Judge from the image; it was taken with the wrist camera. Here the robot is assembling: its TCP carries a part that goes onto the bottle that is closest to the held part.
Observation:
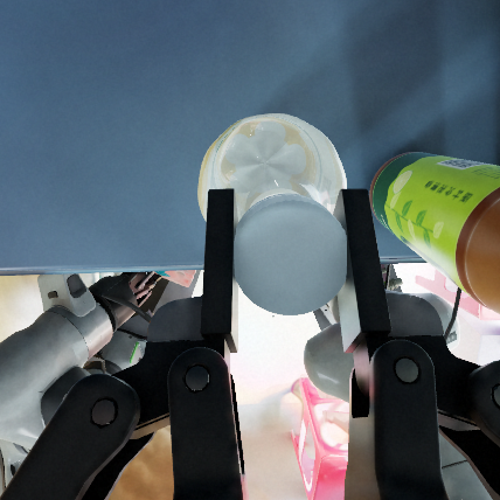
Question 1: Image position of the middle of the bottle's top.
x=282, y=232

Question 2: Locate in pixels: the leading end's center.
x=286, y=246

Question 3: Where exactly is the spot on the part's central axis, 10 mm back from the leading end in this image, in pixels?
x=290, y=256

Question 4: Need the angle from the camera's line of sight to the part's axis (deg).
14

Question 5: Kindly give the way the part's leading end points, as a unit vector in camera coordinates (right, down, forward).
[-0.02, -0.21, 0.98]

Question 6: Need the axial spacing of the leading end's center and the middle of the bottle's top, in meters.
0.0046

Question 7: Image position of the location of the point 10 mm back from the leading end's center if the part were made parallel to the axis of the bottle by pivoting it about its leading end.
x=289, y=259

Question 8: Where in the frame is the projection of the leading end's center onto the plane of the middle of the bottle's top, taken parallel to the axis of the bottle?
x=285, y=242

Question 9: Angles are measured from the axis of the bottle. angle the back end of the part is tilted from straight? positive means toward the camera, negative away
+5°

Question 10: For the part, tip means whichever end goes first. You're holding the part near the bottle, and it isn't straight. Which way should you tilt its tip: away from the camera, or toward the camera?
toward

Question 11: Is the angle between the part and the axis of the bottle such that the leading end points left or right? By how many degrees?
2 deg left

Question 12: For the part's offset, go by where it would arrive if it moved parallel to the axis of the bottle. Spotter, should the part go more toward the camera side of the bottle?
Yes
